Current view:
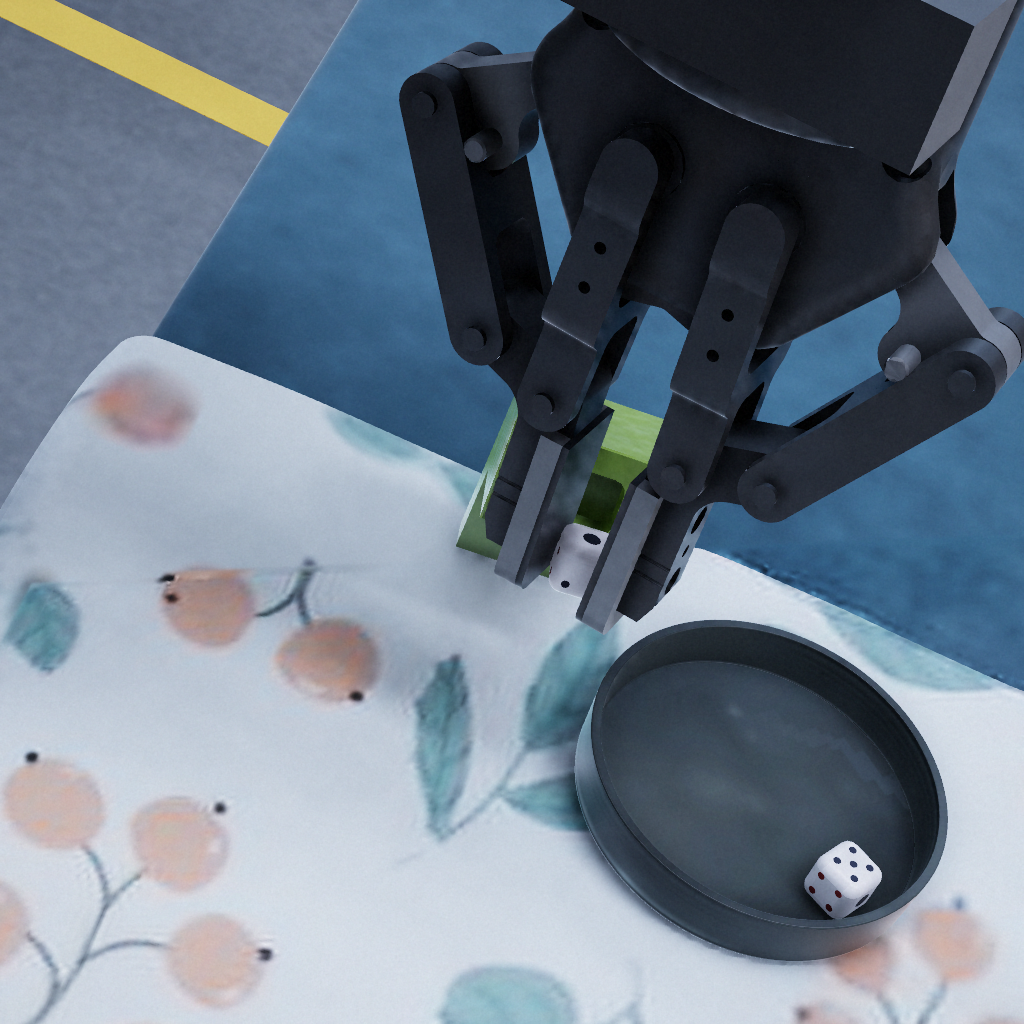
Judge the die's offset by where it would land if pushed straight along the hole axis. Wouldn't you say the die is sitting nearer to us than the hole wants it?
No
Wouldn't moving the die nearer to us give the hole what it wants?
Yes
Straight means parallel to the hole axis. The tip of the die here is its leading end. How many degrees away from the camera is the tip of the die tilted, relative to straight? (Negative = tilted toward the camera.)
-6°
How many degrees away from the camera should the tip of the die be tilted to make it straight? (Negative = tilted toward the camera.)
6°
